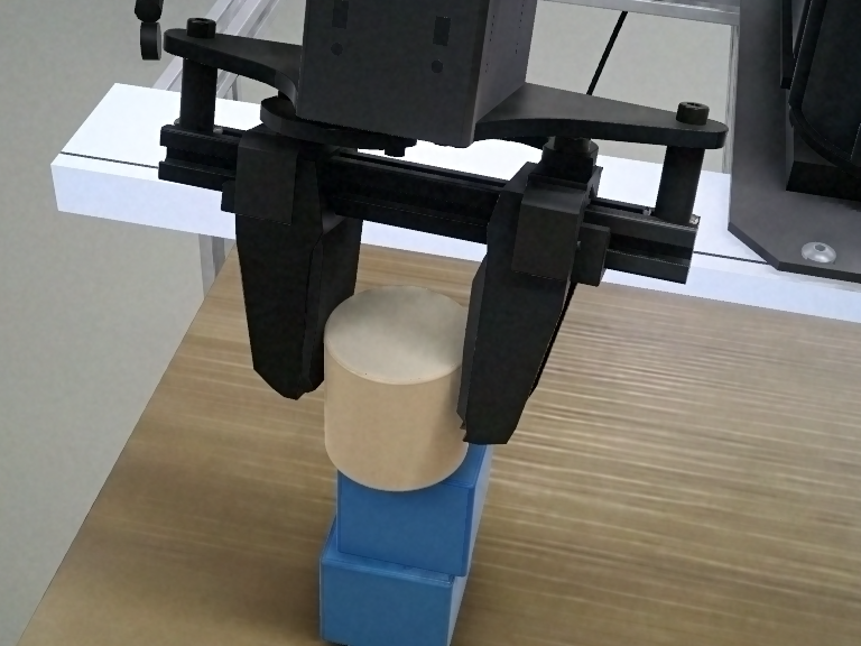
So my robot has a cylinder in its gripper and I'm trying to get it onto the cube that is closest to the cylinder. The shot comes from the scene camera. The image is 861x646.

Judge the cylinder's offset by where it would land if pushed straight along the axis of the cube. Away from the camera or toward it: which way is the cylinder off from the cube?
toward
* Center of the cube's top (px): (421, 426)
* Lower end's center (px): (396, 440)
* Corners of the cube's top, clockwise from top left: (370, 370), (501, 394), (476, 488), (335, 460)
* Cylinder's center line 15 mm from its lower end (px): (398, 385)
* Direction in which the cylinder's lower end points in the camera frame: [-0.03, 0.77, 0.64]
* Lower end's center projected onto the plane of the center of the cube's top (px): (396, 444)
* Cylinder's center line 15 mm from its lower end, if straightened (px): (399, 385)
